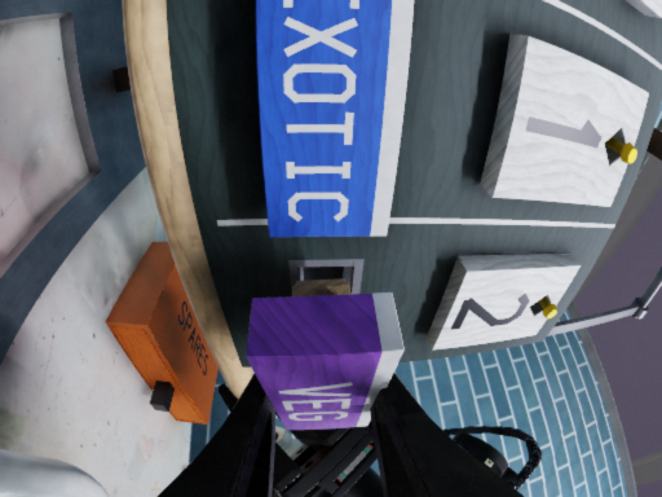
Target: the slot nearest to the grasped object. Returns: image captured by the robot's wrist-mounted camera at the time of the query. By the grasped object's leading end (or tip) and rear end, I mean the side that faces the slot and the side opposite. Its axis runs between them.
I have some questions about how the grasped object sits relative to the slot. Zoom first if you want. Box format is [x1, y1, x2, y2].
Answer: [130, 150, 460, 480]
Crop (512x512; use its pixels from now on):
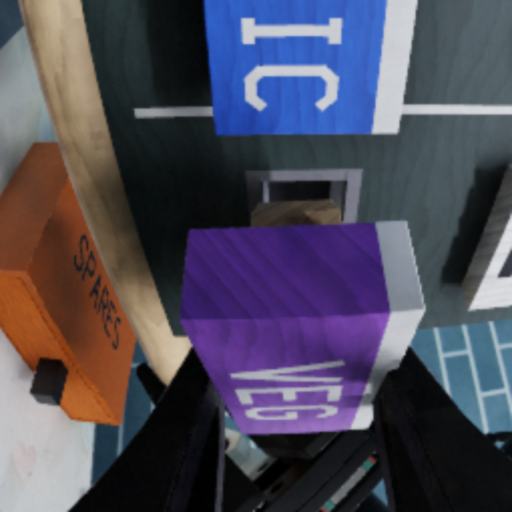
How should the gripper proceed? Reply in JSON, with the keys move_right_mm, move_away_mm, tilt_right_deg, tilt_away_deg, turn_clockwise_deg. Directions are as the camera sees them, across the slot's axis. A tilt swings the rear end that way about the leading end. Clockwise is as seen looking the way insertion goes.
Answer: {"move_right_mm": 1.7, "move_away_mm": 10.8, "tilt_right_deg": 0, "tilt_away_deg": -7, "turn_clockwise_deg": 2}
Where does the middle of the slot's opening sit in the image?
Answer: (302, 239)
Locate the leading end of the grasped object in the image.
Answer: (296, 249)
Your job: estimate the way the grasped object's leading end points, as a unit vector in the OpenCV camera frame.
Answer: [-0.06, -0.71, 0.71]
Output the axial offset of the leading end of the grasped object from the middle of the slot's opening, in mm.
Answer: 13 mm
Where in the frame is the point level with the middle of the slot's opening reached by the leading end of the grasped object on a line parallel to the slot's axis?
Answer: (295, 212)
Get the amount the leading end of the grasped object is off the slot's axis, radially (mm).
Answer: 11 mm
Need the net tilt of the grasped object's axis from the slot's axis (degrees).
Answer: 7 deg
